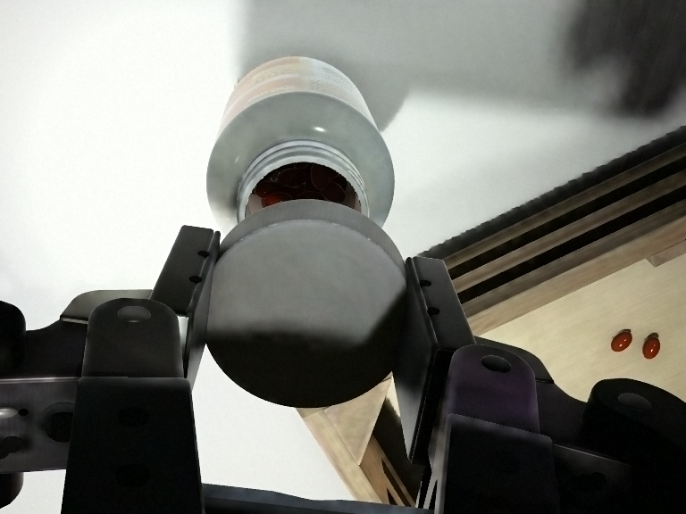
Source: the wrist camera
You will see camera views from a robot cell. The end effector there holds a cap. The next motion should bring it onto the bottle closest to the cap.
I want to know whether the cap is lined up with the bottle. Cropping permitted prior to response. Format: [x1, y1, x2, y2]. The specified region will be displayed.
[90, 80, 460, 450]
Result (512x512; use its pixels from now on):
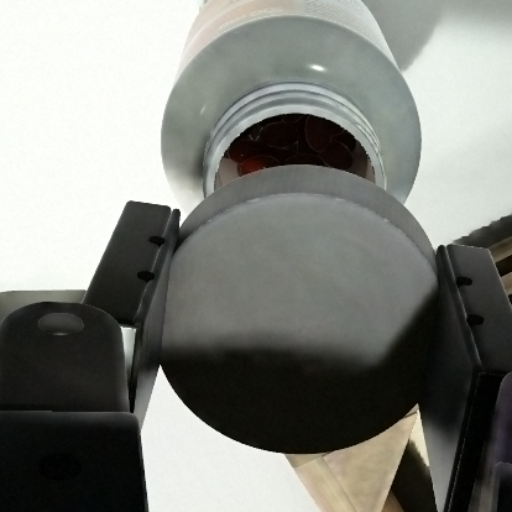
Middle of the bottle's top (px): (295, 191)
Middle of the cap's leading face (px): (301, 296)
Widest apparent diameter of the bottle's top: 179 px
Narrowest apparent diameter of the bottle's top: 166 px
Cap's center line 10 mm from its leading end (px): (300, 329)
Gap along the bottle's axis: 56.7 mm
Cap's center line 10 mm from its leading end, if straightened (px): (304, 329)
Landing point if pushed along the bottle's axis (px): (291, 164)
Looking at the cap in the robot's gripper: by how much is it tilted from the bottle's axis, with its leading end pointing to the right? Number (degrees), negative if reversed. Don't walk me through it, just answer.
3
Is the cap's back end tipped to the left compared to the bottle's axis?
Yes
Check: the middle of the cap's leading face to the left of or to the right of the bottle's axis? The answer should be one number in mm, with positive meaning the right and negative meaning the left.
-0.4
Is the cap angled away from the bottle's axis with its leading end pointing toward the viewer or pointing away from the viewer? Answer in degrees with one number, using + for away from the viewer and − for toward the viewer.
1
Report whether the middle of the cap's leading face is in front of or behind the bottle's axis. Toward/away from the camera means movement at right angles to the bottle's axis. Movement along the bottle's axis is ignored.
In front
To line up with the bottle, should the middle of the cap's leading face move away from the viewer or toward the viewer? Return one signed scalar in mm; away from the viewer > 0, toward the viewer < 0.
5.5
